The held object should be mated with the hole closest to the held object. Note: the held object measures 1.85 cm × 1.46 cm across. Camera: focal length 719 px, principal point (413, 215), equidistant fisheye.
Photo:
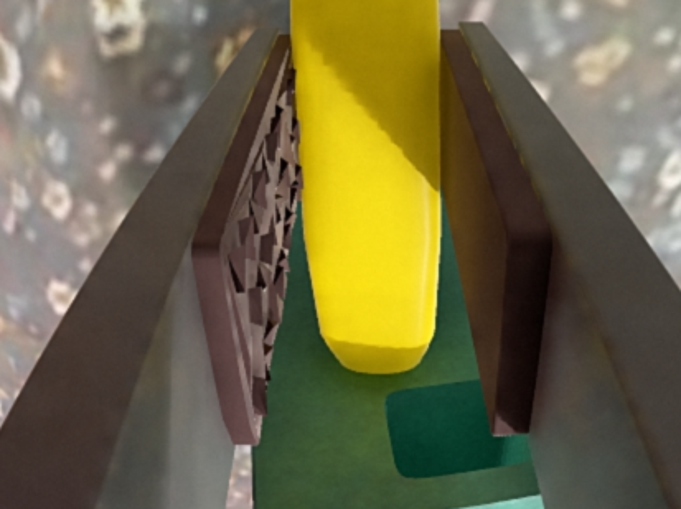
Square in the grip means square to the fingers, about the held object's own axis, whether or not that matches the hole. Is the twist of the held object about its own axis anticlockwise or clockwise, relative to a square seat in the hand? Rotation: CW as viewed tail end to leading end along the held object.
clockwise
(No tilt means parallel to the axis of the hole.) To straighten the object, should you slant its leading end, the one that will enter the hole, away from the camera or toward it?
away
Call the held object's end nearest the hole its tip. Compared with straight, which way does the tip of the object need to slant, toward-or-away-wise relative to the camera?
Away from the camera
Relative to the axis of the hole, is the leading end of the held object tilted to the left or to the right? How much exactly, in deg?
1° right
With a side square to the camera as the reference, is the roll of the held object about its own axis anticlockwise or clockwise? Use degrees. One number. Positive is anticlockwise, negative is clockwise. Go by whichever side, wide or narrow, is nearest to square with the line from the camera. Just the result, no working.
-5
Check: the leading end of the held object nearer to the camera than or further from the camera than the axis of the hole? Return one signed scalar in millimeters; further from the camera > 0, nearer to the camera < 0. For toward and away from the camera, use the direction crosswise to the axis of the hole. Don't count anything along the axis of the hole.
+13
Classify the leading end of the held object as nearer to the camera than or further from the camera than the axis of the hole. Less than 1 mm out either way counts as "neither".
further
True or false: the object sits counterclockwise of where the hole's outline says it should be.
False.
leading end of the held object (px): (380, 353)
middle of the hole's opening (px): (458, 425)
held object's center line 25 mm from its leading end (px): (374, 210)
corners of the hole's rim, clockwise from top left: (381, 391), (511, 374), (541, 459), (397, 481)
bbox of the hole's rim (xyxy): [381, 374, 541, 481]
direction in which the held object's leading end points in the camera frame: [0.01, 0.89, 0.45]
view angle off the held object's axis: 53°
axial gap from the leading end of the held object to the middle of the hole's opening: 2 mm
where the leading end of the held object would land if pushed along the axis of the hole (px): (380, 360)
